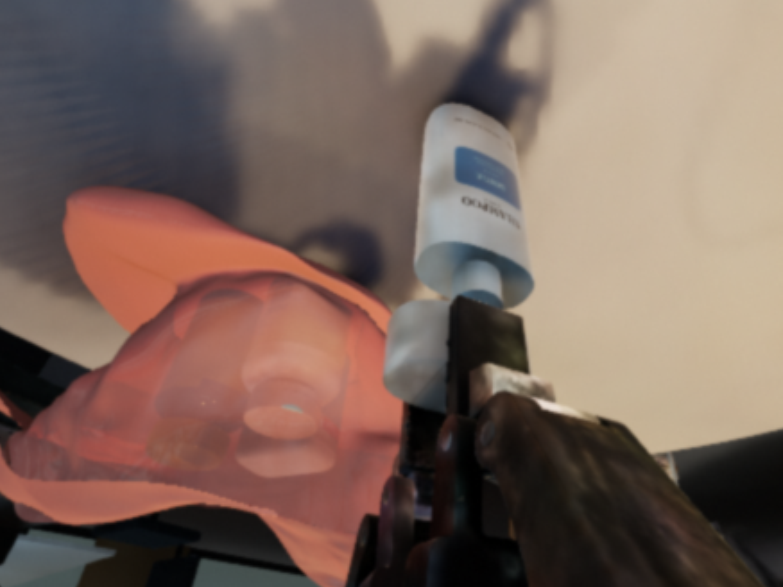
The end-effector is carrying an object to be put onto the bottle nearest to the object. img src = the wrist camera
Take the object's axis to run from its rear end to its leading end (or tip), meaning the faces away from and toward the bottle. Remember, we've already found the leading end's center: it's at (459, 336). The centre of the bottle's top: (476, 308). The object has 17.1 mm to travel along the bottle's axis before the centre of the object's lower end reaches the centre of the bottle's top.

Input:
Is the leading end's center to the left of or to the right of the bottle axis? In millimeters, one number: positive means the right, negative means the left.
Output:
-5.8

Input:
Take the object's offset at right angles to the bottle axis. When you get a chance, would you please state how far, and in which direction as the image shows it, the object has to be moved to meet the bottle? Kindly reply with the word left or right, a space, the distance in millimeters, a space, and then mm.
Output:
right 5.8 mm

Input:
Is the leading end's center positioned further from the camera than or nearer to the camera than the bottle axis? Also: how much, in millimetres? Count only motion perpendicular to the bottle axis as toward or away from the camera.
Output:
Nearer, 5.9 mm

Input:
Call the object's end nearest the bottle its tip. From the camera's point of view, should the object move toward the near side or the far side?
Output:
Toward the far side.
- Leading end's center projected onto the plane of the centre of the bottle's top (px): (459, 296)

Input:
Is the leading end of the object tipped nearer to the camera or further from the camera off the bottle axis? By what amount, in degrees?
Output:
0°
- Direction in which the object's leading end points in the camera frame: [-0.02, -0.79, 0.61]
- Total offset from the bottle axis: 8.3 mm
